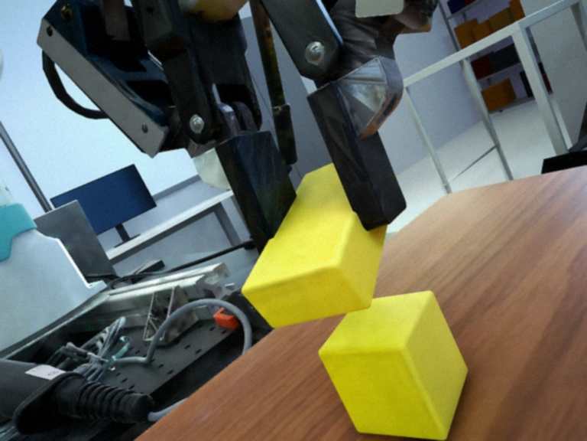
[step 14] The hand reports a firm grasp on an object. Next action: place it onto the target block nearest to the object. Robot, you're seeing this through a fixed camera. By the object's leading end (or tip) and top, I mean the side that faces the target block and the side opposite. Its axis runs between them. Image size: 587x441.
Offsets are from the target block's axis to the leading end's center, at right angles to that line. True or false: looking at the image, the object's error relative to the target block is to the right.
True

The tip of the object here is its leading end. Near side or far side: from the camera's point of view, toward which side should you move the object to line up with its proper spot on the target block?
Near side

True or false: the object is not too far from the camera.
False

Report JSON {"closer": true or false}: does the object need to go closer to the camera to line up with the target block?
{"closer": true}

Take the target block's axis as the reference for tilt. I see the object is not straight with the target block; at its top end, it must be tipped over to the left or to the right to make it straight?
It must be tipped to the right.

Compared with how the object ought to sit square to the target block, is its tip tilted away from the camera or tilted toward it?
Away from the camera

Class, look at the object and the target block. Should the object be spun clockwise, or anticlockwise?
clockwise
